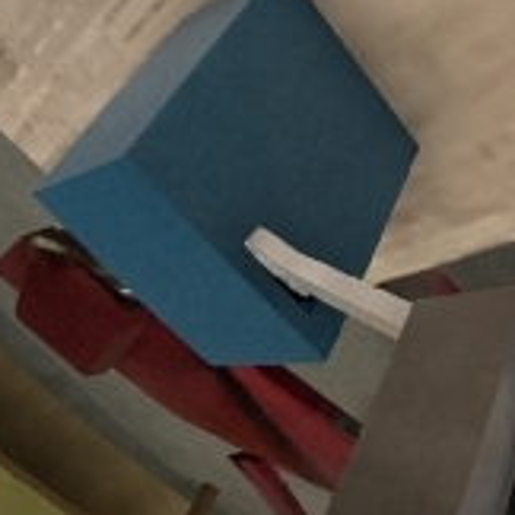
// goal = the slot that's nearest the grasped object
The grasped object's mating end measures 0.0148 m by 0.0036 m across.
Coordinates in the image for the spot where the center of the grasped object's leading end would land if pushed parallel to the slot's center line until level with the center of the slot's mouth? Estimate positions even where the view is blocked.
(251, 255)
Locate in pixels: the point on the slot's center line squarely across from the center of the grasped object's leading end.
(305, 282)
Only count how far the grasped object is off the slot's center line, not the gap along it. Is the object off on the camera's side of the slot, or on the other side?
the camera's side
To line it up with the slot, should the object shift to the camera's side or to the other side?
the other side
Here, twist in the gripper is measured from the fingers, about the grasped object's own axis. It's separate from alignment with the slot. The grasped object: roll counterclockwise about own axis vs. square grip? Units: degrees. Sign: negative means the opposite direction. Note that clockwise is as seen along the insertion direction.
-1
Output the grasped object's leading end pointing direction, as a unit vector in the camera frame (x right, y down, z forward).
[-0.55, -0.05, 0.84]
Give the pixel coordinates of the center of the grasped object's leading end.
(265, 253)
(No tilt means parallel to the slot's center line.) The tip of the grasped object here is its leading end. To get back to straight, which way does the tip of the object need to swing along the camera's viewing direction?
Toward the camera
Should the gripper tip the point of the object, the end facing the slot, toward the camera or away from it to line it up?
Toward the camera
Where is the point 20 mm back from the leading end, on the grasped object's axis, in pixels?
(316, 279)
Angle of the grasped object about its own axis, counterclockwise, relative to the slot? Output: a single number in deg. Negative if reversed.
2
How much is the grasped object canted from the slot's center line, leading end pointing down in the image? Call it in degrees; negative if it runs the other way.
-18
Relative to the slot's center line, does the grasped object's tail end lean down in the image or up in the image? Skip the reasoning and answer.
down
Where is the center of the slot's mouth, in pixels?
(291, 284)
